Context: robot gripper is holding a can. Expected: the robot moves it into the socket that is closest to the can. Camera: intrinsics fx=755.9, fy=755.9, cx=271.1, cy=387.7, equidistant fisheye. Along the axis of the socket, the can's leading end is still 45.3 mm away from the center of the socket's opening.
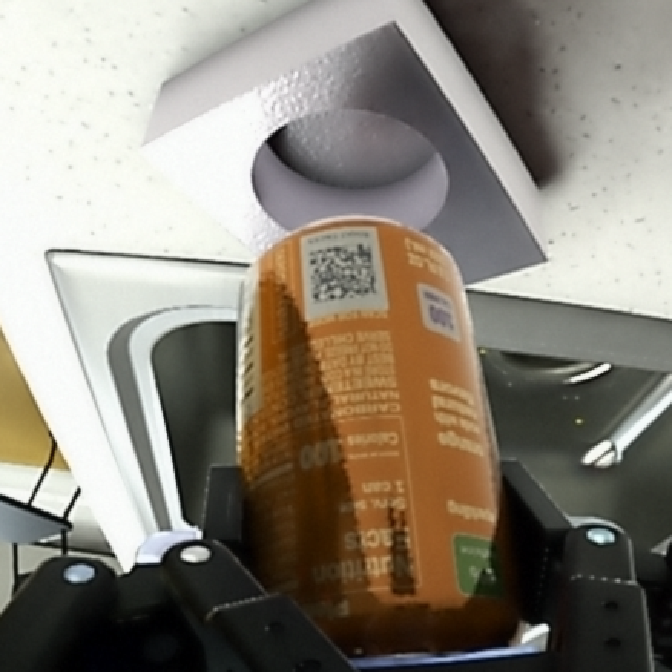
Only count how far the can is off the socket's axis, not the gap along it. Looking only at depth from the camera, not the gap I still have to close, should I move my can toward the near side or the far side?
Toward the far side.
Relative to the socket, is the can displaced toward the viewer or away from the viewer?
Toward the viewer
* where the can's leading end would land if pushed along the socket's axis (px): [354, 156]
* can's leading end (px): [347, 276]
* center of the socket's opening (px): [348, 185]
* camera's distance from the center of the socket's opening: 23.6 cm
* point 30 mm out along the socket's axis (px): [344, 260]
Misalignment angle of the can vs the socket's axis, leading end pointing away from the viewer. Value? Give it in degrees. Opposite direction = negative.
2
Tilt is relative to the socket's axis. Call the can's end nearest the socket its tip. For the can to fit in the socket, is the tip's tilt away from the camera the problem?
Yes
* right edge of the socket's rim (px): [447, 192]
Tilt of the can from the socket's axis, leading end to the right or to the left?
left
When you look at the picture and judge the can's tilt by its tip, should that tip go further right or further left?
The tip should go further right.
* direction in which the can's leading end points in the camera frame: [-0.03, -0.85, 0.53]
